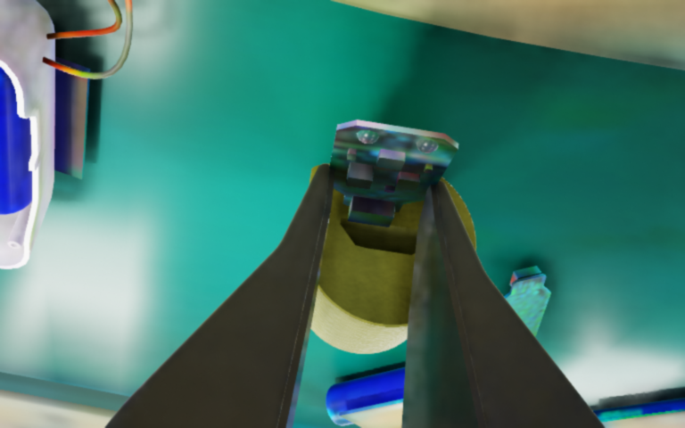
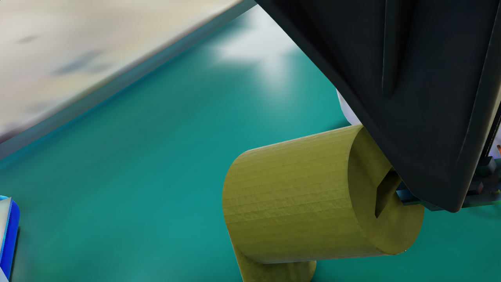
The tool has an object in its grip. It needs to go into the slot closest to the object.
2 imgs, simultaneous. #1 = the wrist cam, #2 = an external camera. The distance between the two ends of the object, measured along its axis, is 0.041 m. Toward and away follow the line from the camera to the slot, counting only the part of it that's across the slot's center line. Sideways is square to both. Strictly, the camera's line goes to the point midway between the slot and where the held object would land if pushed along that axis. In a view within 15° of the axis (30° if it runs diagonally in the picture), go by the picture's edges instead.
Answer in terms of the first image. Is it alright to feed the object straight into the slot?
No. Shift the object 6.3 mm right and 2.3 mm towards the camera. Then push it straight in.
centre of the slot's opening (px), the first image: (390, 238)
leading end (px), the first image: (369, 214)
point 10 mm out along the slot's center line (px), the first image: (398, 225)
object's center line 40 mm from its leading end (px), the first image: (399, 139)
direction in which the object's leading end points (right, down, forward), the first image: [-0.09, 0.31, 0.95]
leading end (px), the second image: (404, 187)
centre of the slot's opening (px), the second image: (388, 186)
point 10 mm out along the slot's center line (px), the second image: (420, 181)
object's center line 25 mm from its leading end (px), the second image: (488, 176)
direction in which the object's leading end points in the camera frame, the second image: [-0.71, 0.17, 0.68]
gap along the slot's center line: 0.7 mm
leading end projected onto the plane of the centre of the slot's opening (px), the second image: (402, 188)
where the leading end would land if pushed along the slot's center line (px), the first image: (369, 215)

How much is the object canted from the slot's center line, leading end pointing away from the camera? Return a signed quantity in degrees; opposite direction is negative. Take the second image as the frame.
-1

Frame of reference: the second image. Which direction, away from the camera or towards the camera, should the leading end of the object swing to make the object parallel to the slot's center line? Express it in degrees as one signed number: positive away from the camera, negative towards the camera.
1

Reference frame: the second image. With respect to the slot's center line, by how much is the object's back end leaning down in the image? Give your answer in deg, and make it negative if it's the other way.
0

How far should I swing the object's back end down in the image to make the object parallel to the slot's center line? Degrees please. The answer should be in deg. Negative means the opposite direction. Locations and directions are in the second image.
0
